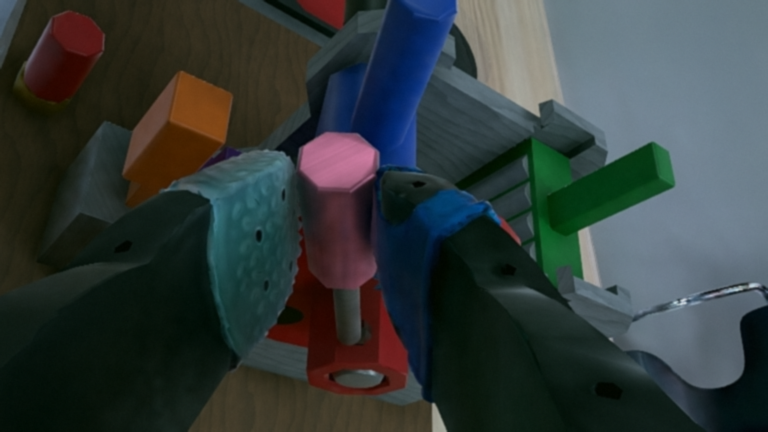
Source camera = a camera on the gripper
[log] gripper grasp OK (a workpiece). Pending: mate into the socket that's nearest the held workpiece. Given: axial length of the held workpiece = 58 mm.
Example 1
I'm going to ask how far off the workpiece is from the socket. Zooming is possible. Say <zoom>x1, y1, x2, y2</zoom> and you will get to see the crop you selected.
<zoom>260, 260, 410, 410</zoom>
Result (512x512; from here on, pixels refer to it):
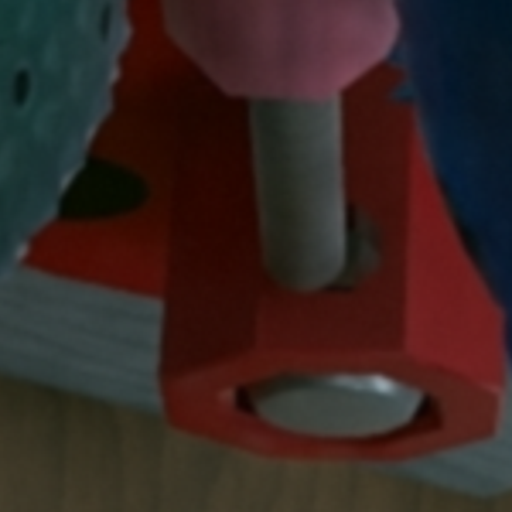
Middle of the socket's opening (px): (334,246)
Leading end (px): (305,269)
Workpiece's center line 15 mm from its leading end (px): (297,149)
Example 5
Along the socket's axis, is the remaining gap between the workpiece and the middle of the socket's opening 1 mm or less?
Yes
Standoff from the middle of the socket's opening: 0.9 mm
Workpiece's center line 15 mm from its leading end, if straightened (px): (300,173)
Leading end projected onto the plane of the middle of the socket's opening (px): (305,274)
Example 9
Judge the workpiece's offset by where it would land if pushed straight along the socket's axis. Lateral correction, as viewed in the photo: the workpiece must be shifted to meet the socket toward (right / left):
Right
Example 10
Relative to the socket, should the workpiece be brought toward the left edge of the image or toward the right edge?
It should be brought toward the right edge.
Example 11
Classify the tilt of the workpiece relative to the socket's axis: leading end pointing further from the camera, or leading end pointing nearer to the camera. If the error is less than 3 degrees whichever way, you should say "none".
Nearer
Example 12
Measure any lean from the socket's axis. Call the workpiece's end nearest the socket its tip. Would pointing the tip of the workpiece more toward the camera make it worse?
Yes
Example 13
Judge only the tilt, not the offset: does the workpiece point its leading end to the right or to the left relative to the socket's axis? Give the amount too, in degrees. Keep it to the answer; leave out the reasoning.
0.7 degrees right
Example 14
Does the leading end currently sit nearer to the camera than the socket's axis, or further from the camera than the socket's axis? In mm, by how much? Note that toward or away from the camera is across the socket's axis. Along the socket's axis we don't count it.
1.8 mm nearer
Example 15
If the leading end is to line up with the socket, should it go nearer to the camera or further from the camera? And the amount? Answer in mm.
1.8 mm further
